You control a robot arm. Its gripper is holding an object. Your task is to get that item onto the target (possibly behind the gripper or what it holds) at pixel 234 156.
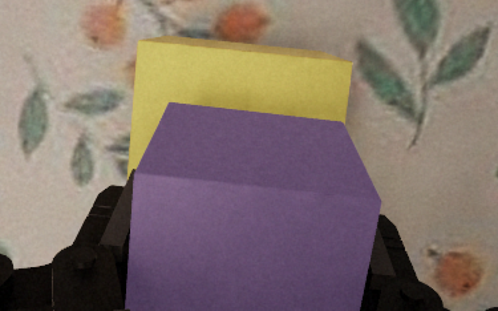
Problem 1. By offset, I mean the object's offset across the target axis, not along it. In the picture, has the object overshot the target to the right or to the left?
It has overshot to the right.
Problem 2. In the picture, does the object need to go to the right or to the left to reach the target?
It needs to go to the left.
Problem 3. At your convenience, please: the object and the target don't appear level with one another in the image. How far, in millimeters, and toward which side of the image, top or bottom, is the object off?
Toward the bottom, 6 mm
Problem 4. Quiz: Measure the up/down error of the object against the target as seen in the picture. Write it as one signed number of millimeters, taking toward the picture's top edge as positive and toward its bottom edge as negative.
-6 mm
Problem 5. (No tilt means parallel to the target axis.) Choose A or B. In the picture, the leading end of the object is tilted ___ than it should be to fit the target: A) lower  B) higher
B
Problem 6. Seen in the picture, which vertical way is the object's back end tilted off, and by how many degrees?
Down, 9°
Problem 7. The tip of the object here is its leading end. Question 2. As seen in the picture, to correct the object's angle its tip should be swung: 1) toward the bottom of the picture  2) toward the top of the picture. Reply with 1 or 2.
1
